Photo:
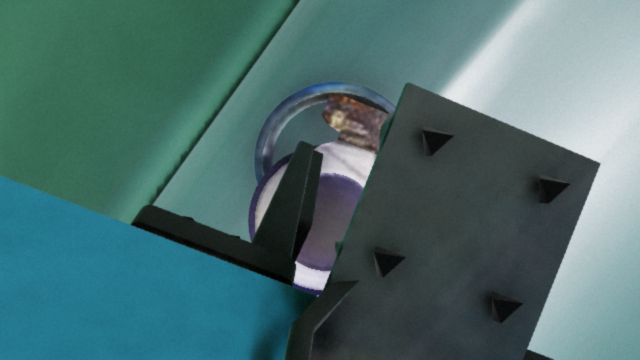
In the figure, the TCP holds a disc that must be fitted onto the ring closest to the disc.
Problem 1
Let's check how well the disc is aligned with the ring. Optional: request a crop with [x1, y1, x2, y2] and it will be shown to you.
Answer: [210, 10, 540, 340]
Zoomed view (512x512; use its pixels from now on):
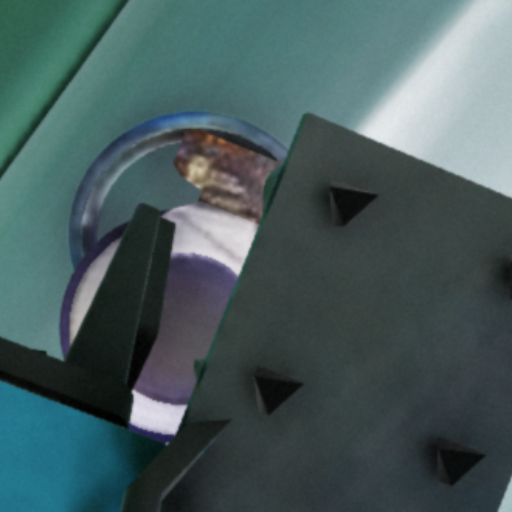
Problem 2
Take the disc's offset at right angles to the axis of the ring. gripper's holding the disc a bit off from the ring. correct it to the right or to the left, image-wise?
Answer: to the right
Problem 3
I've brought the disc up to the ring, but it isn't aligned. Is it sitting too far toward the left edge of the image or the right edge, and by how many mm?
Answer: The left edge, 1 mm
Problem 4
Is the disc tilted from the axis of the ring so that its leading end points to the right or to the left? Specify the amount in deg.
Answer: left, 1.2 degrees
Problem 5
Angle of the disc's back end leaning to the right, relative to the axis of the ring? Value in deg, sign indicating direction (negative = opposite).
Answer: +1.2
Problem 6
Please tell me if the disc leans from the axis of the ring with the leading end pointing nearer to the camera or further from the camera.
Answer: further
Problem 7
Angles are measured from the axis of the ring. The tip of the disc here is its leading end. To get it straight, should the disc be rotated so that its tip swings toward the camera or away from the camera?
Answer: Toward the camera
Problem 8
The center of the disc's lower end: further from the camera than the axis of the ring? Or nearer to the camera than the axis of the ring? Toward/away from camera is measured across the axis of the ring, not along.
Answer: further
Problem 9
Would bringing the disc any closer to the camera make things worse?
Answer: No
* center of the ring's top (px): (195, 241)
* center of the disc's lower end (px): (195, 291)
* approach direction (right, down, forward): [-0.01, -0.35, 0.94]
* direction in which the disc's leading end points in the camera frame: [-0.02, -0.22, 0.98]
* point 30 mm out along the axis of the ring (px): (201, 300)
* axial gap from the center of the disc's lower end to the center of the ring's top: 16 mm
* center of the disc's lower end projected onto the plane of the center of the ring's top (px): (192, 261)
